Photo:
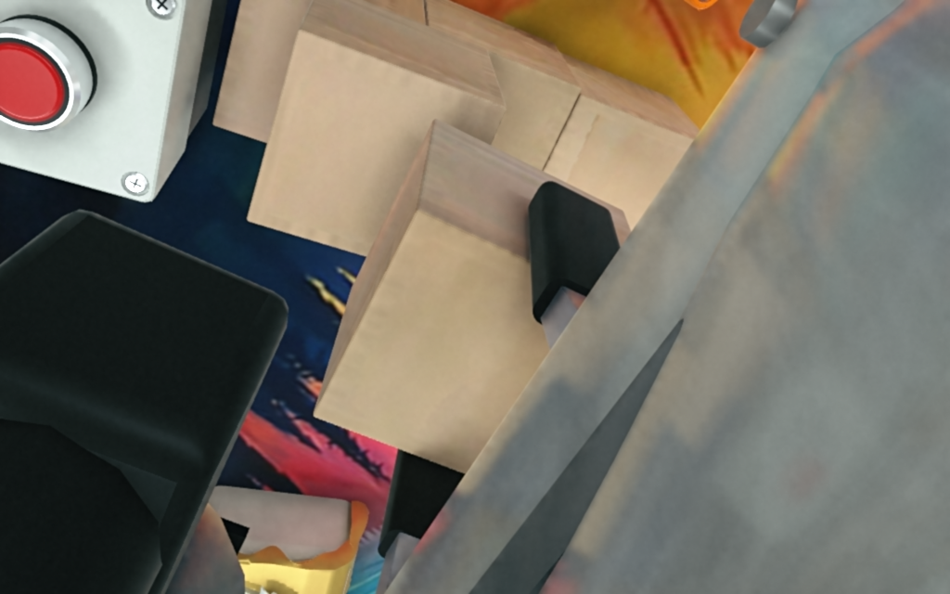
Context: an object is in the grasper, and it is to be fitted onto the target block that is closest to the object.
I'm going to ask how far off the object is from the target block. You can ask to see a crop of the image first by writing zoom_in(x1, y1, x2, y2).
zoom_in(210, 0, 800, 590)
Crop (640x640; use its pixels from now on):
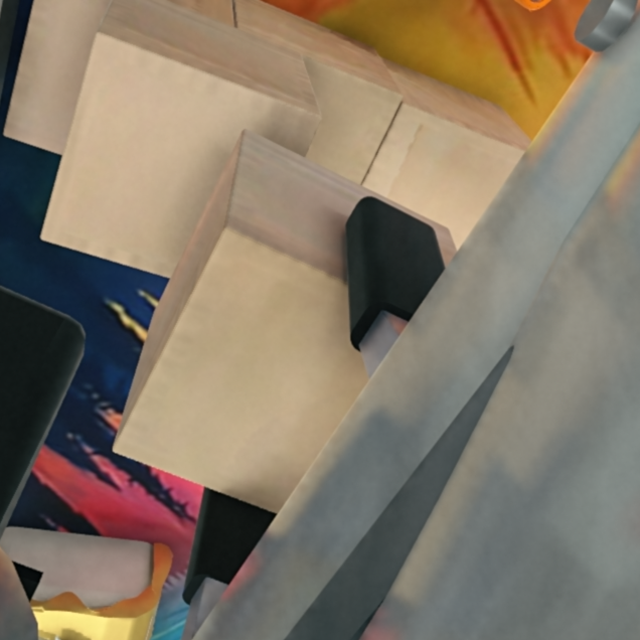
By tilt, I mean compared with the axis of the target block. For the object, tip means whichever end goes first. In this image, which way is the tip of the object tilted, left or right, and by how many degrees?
Right, 4 degrees
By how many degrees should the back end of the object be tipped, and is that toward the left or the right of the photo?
4°, toward the right.
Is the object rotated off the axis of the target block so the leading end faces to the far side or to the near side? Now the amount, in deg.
far side, 4°
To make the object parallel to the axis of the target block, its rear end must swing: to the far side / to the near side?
far side
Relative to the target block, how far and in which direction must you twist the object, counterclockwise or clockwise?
Twist it 5° counterclockwise.
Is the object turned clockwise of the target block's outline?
Yes.
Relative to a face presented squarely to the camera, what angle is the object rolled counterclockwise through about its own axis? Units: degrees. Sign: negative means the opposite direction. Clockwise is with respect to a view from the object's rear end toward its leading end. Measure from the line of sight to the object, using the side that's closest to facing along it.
-27
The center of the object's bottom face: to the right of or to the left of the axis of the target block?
left
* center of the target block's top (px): (318, 156)
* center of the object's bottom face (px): (296, 272)
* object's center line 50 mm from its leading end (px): (296, 380)
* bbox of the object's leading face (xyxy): [153, 126, 450, 392]
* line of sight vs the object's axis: 27°
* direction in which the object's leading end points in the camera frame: [0.01, -0.51, 0.86]
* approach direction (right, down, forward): [-0.08, -0.55, 0.83]
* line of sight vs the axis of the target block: 23°
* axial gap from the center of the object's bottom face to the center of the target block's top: 72 mm
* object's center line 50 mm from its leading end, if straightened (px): (317, 389)
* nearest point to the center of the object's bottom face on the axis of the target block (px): (348, 259)
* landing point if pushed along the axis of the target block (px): (278, 166)
